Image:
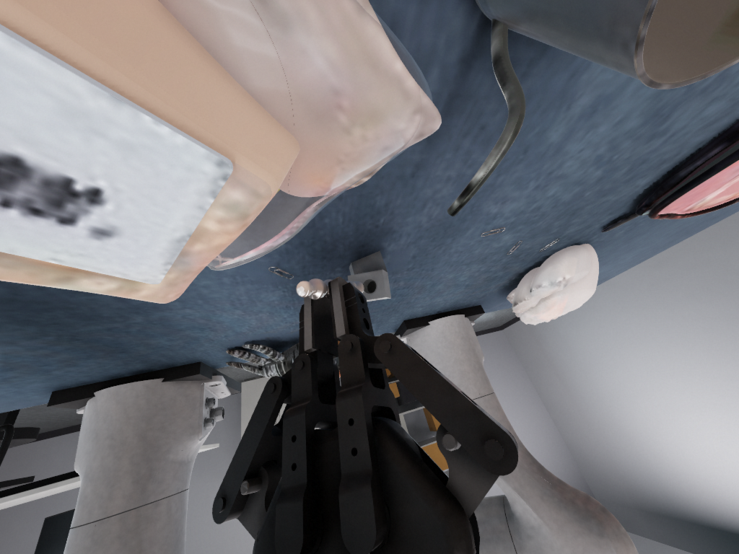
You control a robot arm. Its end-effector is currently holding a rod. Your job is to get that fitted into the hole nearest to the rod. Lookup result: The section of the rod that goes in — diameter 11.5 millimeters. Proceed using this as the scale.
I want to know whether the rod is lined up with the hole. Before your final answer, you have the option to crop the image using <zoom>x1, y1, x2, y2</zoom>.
<zoom>300, 240, 400, 340</zoom>
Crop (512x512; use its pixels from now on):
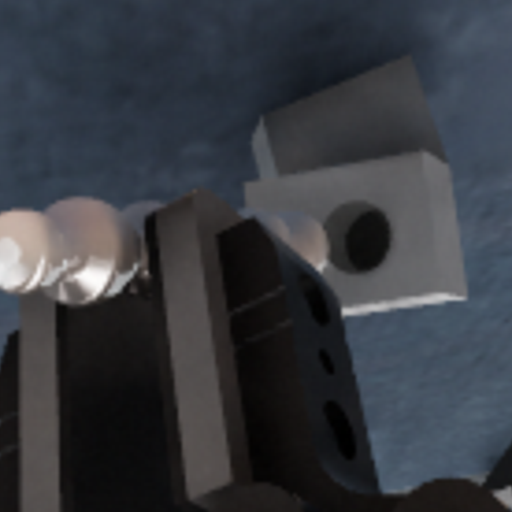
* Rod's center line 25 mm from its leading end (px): [233, 249]
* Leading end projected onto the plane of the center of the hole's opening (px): [320, 253]
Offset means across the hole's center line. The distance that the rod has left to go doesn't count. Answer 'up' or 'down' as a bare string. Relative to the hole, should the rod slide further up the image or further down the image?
up
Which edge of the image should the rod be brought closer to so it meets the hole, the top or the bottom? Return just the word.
top
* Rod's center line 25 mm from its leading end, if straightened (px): [236, 236]
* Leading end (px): [296, 248]
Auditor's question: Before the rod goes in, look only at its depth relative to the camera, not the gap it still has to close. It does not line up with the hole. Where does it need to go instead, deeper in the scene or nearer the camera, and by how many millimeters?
Nearer the camera, 5.4 mm
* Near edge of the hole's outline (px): [390, 245]
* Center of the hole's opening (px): [356, 237]
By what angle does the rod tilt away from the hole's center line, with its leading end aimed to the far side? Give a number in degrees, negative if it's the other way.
0
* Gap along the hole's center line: 12.6 mm
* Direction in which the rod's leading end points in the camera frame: [0.30, 0.04, 0.95]
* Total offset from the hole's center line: 6.7 mm
